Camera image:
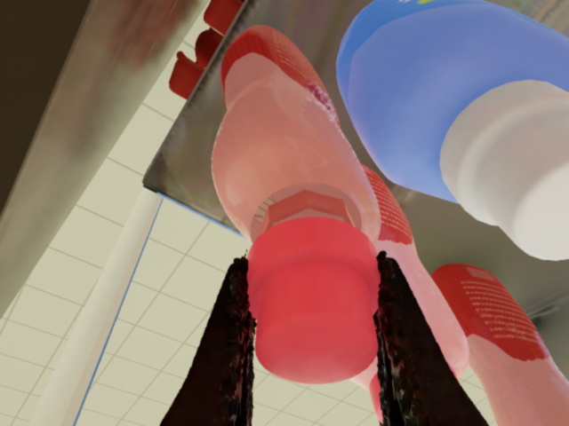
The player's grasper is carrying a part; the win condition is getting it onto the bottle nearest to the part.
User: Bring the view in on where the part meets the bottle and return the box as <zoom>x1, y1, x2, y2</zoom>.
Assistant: <zoom>140, 120, 420, 400</zoom>
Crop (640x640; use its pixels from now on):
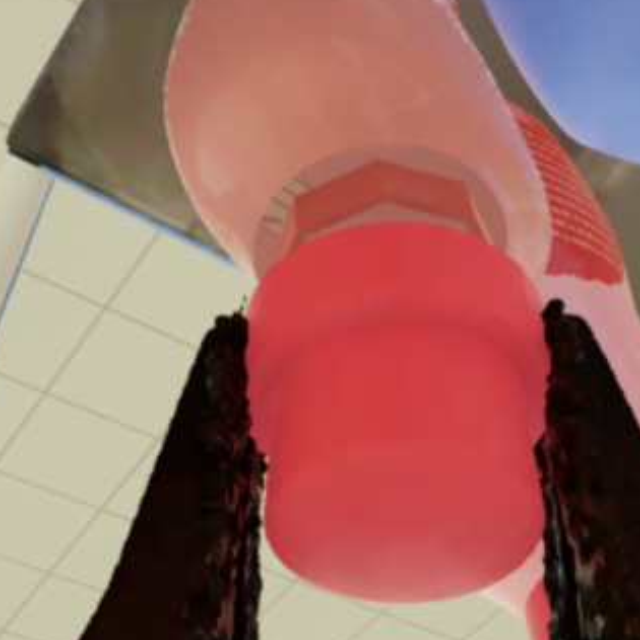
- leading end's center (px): (393,339)
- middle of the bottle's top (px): (387,292)
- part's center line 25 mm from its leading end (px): (403,518)
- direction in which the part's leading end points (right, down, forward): [0.01, -0.61, 0.79]
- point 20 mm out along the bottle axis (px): (408,404)
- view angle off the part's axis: 45°
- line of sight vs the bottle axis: 39°
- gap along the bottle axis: 0.89 cm
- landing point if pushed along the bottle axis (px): (385,293)
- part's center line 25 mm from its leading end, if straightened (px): (424,506)
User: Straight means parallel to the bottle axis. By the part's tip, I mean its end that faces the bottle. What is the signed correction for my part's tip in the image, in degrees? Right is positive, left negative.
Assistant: -5°
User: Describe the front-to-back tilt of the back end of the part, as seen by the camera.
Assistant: Leaning away from the camera
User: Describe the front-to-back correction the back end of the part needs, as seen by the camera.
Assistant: Leaning toward the camera
